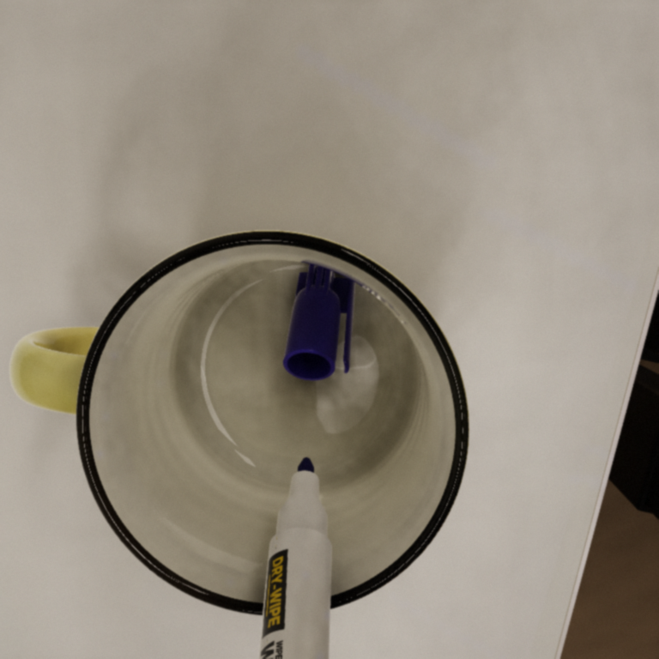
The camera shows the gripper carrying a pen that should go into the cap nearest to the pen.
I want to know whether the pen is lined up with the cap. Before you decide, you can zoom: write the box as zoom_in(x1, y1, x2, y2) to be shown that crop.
zoom_in(180, 310, 440, 570)
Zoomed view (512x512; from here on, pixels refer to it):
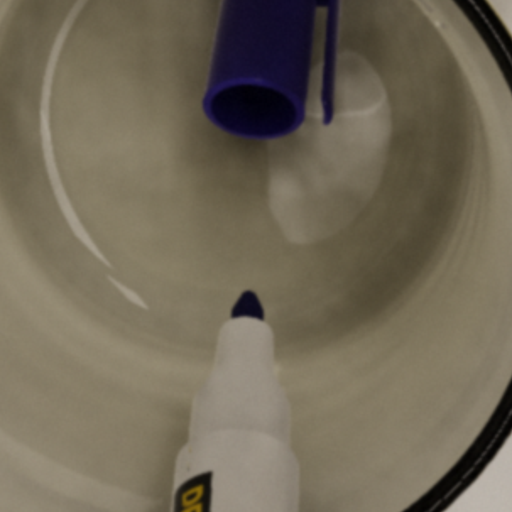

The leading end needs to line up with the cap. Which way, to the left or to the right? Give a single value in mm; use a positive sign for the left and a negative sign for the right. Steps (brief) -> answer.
Leading end at (248, 292), cap at (253, 110)
Gap along the axis ≈ 32.9 mm
Pushed straight in, it lands at (274, 100)
Its miss has a component of 19.1 px to the right
Scale that way ≈ 6.6 px/mm
Offset = 19.1 / 6.6 = 2.9 mm
Final answer: +2.9

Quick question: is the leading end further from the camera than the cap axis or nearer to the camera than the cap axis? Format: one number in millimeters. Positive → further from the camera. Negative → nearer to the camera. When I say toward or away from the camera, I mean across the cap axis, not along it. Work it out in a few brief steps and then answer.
Leading end at (248, 292), cap at (253, 110)
Gap along the axis ≈ 32.9 mm
Pushed straight in, it lands at (274, 100)
Its miss has a component of 13.2 px nearer to the camera
Scale that way ≈ 3.87 px/mm
Offset = 13.2 / 3.87 = 3.4 mm
Final answer: -3.4

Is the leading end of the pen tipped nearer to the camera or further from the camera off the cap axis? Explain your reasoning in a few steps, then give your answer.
If it were straight, the pen would be seen about 61° from end-on
It's seen about 48° from end-on
Its rear end leans 61 - 48 = 13° nearer to the camera, so its leading end points further from the camera
Final answer: Further

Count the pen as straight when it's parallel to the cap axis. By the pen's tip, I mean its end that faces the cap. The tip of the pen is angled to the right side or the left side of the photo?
It is angled to the left side.

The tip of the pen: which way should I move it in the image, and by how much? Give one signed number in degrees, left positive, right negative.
-3°

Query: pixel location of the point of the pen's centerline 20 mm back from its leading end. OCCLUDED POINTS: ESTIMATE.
(241, 411)

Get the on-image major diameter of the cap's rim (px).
86

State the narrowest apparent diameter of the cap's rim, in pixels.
50

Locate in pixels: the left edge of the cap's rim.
(210, 104)

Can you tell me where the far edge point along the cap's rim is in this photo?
(250, 135)

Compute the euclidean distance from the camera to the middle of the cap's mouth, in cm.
22.8 cm

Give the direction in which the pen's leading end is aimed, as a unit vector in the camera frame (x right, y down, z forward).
[0.02, -0.61, 0.79]

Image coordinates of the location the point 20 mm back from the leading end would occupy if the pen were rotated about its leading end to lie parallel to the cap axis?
(230, 430)
